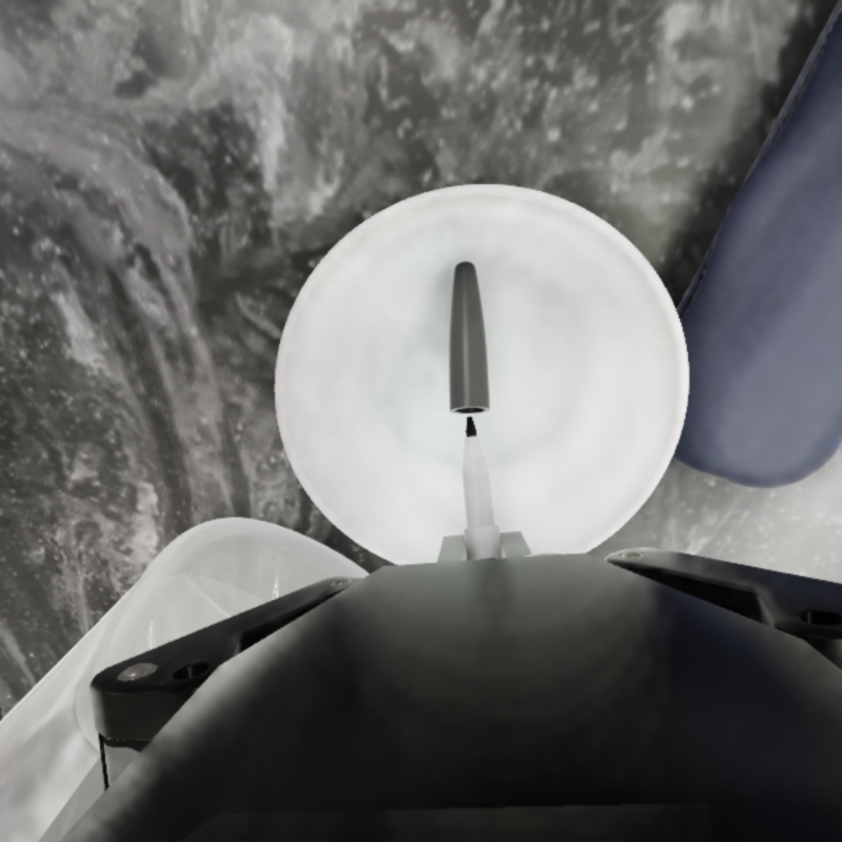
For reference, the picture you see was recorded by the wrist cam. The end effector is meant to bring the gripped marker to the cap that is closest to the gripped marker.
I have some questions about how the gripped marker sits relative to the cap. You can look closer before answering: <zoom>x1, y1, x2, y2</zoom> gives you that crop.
<zoom>400, 370, 540, 510</zoom>
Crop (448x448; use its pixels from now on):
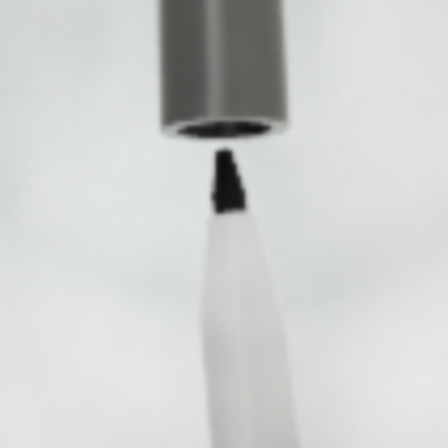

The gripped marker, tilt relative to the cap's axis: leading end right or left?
left

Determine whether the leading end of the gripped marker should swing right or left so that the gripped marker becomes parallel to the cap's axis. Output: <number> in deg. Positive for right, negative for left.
4
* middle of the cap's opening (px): [225, 129]
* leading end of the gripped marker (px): [223, 146]
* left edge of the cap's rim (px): [177, 131]
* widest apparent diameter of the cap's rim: 95 px
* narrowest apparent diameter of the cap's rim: 17 px
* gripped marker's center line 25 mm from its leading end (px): [250, 397]
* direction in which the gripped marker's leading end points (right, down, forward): [-0.09, -0.98, 0.18]
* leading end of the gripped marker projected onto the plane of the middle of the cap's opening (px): [222, 129]
